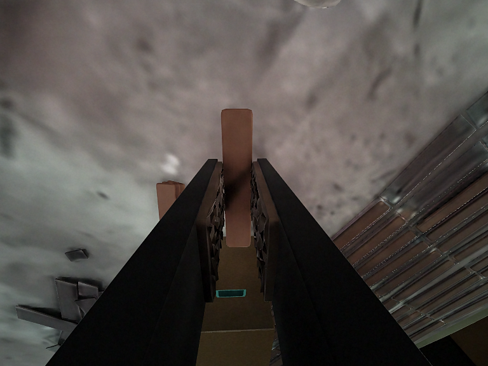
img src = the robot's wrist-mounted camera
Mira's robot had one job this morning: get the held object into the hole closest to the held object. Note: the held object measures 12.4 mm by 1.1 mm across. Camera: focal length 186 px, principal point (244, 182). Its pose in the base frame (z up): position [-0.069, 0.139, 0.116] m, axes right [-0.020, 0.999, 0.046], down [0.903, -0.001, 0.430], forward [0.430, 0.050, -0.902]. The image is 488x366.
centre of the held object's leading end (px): (238, 247)
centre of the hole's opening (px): (231, 293)
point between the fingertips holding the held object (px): (237, 187)
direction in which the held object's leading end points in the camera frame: [0.00, 0.93, 0.37]
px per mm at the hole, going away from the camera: 1.7
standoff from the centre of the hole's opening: 33.0 mm
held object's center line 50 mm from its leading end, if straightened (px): (239, 151)
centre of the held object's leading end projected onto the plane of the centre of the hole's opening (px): (238, 289)
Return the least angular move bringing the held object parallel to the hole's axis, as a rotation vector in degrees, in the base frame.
[0, 4, -1]
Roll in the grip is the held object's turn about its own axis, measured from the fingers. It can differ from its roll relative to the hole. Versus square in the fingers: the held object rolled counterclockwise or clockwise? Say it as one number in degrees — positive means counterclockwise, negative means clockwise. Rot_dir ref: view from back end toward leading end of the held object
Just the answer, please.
-1
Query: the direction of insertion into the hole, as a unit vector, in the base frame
[1.00, 0.00, 0.00]
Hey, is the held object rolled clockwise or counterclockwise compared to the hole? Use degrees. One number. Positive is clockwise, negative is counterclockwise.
2
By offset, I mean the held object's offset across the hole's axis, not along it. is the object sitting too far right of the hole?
yes
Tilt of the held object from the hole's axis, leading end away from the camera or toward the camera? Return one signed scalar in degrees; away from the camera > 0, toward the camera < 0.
-4
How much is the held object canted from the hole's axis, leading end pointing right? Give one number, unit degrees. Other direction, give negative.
1
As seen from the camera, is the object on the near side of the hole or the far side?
far
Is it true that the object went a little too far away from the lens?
Yes
